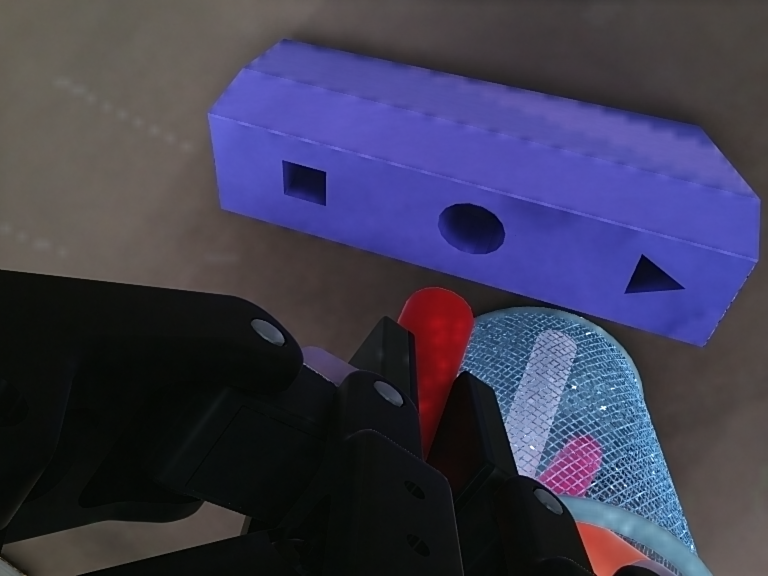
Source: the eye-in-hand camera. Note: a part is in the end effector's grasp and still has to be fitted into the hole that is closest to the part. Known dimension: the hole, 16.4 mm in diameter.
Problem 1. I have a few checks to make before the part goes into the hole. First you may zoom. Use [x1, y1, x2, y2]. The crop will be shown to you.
[300, 150, 620, 470]
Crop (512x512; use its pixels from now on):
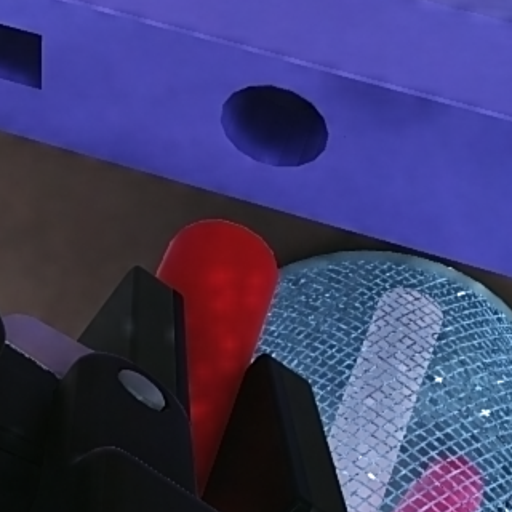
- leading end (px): [225, 258]
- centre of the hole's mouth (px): [273, 127]
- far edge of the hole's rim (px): [260, 163]
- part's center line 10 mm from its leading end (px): [205, 309]
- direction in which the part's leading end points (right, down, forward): [0.31, -0.63, 0.71]
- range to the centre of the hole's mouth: 19.2 cm
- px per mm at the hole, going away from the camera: 4.7
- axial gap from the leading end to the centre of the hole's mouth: 30.0 mm
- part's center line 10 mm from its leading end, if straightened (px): [204, 315]
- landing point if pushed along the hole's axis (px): [281, 109]
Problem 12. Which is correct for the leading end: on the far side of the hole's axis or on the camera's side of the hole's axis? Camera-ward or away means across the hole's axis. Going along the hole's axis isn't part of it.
camera's side
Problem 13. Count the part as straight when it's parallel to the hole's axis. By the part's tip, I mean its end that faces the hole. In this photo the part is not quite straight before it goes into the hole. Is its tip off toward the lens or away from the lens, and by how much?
Away from the lens, 7°
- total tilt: 7 deg
